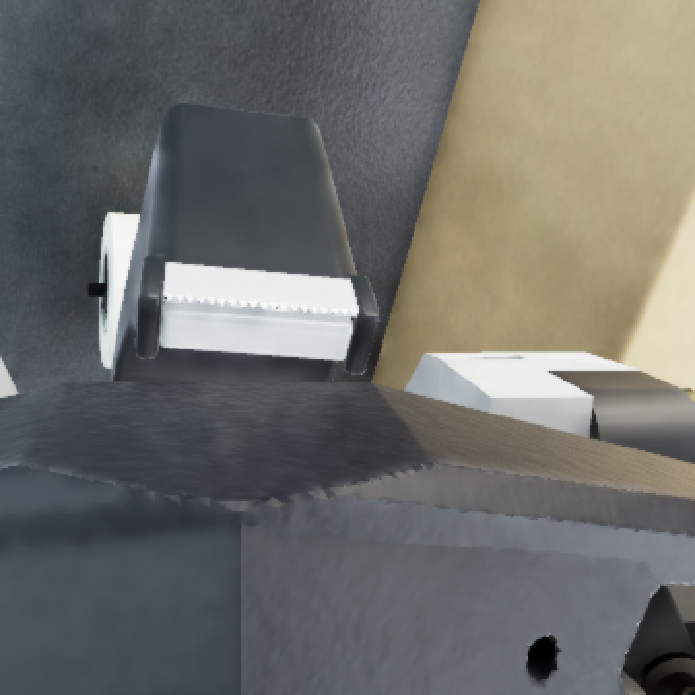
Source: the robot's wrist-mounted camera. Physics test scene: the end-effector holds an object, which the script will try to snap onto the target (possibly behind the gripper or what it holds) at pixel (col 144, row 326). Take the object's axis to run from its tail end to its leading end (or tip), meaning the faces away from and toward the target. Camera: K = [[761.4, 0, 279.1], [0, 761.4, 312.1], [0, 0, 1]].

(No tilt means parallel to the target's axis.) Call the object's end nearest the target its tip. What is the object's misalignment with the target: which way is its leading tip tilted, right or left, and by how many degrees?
Right, 12 degrees

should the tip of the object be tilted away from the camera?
yes

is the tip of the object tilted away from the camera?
no

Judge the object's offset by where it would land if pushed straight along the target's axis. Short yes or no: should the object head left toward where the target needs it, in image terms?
Yes

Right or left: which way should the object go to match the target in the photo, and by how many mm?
Left, 11.4 mm

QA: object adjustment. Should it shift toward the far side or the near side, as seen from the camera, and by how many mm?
Near side, 3.0 mm

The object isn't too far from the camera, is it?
Yes, it is.

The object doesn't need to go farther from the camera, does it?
No, it doesn't.
